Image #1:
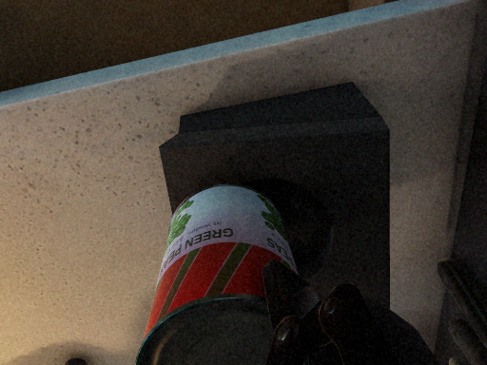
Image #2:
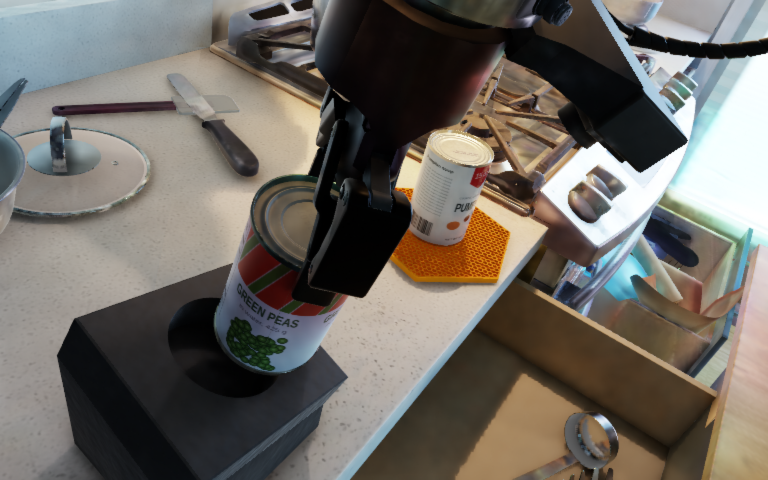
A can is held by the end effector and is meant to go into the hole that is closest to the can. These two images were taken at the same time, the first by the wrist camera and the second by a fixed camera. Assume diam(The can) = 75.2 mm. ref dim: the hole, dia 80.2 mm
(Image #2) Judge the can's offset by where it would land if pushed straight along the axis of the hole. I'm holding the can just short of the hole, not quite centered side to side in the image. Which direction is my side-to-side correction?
Leftward.
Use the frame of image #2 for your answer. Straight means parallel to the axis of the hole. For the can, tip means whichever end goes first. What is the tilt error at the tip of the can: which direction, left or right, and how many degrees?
Right, 7.2°
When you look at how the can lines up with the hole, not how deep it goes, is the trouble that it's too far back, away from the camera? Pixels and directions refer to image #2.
Yes
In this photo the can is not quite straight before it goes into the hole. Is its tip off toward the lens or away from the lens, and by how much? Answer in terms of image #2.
Away from the lens, 12.6°
